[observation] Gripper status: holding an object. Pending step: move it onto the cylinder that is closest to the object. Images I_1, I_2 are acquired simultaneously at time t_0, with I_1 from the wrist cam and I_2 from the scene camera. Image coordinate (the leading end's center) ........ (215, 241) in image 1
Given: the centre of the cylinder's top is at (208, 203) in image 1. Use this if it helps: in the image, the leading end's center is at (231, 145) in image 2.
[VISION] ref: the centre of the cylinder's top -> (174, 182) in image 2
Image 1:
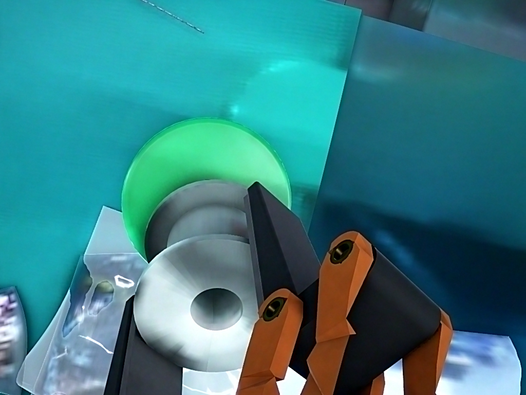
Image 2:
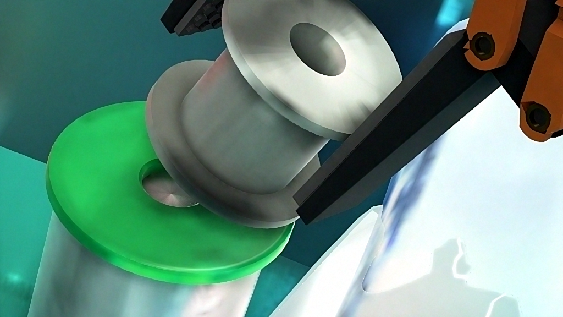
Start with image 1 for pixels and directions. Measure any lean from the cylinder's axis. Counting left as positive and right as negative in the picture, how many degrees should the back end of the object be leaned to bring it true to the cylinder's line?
-5.4°
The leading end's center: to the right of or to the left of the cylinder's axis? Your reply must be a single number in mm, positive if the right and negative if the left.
1
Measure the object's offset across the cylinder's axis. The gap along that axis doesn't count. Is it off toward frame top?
No
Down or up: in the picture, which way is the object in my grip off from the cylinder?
down
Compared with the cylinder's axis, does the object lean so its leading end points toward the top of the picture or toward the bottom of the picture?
up
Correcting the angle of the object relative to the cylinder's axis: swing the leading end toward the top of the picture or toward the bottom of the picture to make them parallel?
down
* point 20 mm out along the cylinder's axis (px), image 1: (214, 212)
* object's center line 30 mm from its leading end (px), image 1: (216, 290)
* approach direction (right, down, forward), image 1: [-0.19, -0.15, 0.97]
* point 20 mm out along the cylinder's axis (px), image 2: (191, 123)
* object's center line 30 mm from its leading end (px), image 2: (296, 73)
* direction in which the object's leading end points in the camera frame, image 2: [-0.53, 0.57, 0.62]
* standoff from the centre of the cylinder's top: 15 mm
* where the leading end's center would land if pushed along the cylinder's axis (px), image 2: (218, 190)
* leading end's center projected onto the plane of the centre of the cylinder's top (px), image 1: (210, 233)
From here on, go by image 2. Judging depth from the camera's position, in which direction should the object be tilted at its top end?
Away from the camera's position
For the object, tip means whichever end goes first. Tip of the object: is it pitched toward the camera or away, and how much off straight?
Away, 3.7°
